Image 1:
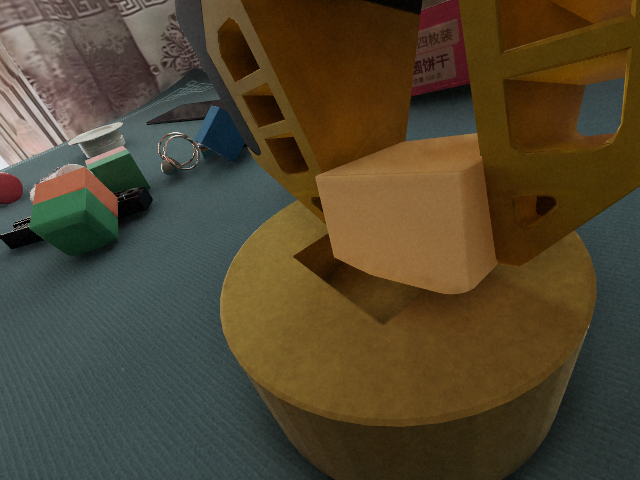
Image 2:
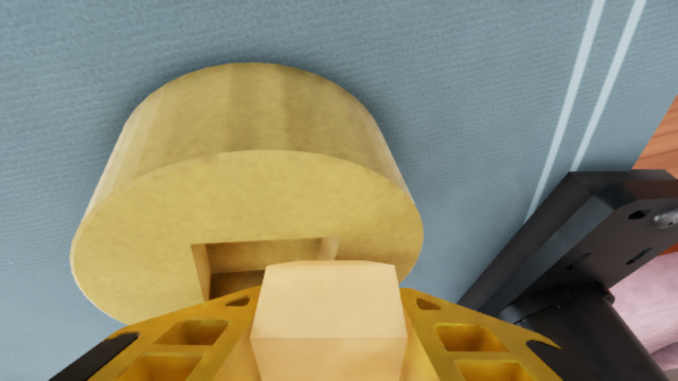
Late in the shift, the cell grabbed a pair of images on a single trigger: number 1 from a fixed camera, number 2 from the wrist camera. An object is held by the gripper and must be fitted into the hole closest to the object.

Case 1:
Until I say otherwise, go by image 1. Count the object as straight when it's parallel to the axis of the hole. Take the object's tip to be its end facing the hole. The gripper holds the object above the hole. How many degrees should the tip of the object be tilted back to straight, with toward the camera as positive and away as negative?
-15°
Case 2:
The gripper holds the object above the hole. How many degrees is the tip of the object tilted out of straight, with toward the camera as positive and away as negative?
+15°
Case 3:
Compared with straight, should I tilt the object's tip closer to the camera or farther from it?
Farther from the camera.
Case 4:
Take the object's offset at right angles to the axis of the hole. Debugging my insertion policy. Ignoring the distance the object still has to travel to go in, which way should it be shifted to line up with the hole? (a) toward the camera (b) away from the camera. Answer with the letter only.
b
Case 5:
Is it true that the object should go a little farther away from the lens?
Yes
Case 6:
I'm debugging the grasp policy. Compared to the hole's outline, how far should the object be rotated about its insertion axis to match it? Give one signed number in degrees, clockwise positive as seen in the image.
9°
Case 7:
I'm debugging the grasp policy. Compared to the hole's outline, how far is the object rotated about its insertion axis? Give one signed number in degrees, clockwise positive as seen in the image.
-9°
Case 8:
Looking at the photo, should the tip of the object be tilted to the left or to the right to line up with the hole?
To the left.
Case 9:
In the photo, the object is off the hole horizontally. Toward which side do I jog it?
The left side
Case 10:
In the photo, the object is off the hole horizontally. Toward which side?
The right side
